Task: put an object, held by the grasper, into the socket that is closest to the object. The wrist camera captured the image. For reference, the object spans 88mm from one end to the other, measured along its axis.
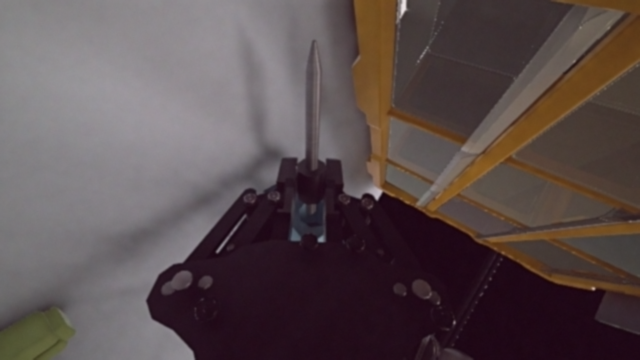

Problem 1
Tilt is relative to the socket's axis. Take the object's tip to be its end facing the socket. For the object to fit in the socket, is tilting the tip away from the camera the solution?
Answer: Yes

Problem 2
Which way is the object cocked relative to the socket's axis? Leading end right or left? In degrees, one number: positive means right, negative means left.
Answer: 0

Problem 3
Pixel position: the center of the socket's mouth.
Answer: (314, 213)

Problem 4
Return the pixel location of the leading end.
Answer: (310, 212)

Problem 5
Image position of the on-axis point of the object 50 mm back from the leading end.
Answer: (312, 139)

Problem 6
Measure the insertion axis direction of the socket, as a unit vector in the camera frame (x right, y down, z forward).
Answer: [-0.03, 0.64, 0.77]

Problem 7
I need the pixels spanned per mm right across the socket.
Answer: 1.7

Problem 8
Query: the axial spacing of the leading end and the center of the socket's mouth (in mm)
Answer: 1 mm

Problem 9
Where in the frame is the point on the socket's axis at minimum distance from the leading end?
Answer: (314, 212)

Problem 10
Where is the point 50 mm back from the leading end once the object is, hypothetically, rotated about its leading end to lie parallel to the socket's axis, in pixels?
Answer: (310, 148)

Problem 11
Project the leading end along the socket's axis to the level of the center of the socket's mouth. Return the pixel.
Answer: (310, 213)

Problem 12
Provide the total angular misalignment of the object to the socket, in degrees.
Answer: 7°
